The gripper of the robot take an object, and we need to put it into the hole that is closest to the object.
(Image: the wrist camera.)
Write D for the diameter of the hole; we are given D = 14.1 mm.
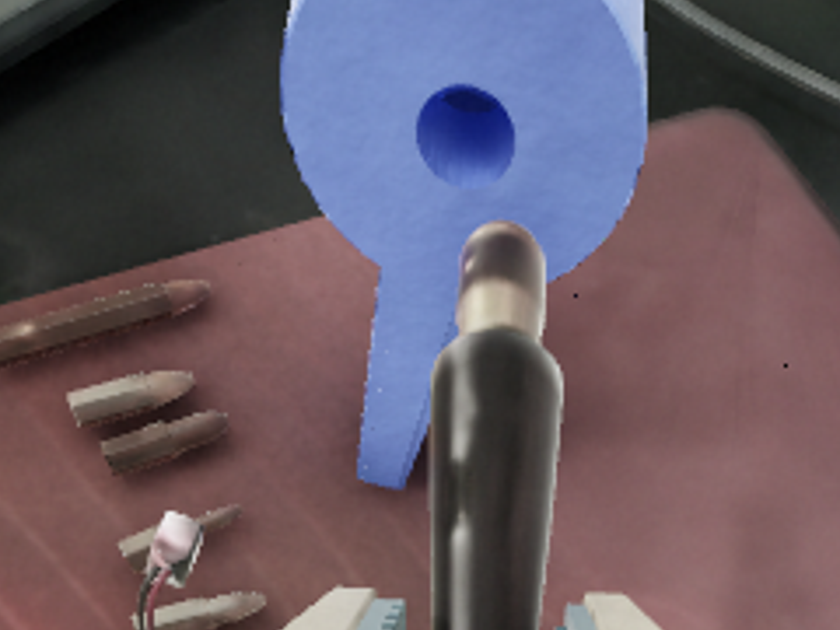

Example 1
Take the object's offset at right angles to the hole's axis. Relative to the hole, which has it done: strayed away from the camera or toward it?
toward

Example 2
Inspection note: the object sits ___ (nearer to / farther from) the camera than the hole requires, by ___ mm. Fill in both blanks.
Nearer to, 2.0 mm

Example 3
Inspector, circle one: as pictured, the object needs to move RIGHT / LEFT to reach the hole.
Left

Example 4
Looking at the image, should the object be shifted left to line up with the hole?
Yes
